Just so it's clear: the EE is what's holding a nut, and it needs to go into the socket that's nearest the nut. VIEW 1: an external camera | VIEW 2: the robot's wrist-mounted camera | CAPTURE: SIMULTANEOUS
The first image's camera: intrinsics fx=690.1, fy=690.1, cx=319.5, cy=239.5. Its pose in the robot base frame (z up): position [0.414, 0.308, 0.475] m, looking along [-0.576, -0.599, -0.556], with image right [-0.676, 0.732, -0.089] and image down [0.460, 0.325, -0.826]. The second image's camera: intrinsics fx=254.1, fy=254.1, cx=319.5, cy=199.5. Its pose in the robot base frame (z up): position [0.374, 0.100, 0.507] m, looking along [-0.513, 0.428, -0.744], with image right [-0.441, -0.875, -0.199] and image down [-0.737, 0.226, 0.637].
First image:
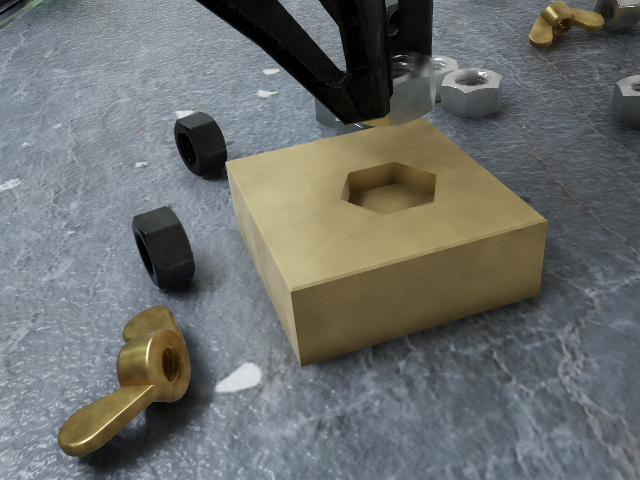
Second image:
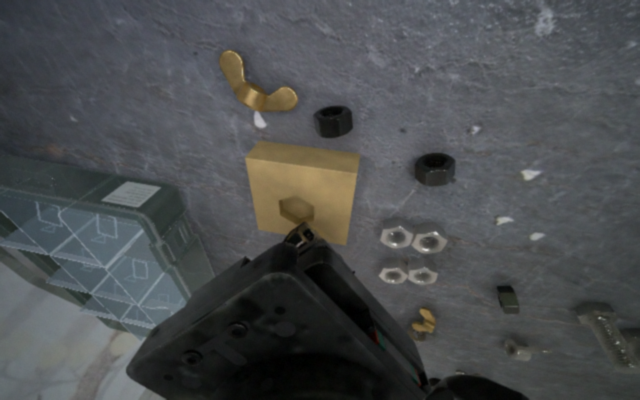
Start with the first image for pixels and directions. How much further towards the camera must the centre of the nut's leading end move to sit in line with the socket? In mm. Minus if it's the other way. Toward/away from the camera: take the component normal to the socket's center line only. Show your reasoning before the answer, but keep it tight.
The first image: leading end at [395, 108], socket at [389, 186]
The second image: leading end at [312, 239], socket at [296, 210]
Let g be the gap along the axis, d the offset away from the first image's camera, and s the offset to the right in the first image
s ≈ 2.6 mm
In the first image it looks 23.2 mm out along the axis: 0.87 g + 0.5 d = 23.2
In the second image it looks 17.7 mm across the axis (right is positive): 1.0 d - 0.1 s = 17.7
Solving: g = 16.3 mm, d = 18.0 mm
Final answer: 18.0
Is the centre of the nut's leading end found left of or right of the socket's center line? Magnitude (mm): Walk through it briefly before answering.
Leading end at [395, 108], socket at [389, 186]
Gap along the axis ≈ 16.3 mm
Pushed straight in, it lands at [396, 157]
Its miss has a component of 8.9 px right
Scale that way ≈ 3.36 px/mm
Offset = 8.9 / 3.36 = 2.6 mm
Final answer: Right, 2.6 mm
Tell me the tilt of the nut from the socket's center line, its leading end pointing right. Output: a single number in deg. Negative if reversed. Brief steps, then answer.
Leading end at [395, 108]
10 mm back along its center line: [389, 77]
If it were straight, that would be at [394, 76]
The difference has a component of 4.7 px left
At about 3.48 px/mm, that's 4.7 / 3.48 = 1.4 mm
Its rear end leans asin(1.4 / 10) = 8° that way, so its leading end points right
Final answer: 8
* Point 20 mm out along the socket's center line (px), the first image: [386, 123]
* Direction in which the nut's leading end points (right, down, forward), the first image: [0.22, 0.79, 0.57]
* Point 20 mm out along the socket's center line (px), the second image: [288, 230]
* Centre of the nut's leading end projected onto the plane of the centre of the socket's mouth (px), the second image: [316, 223]
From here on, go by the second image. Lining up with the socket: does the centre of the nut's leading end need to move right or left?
Left
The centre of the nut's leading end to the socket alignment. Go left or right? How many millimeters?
Left, 17.4 mm
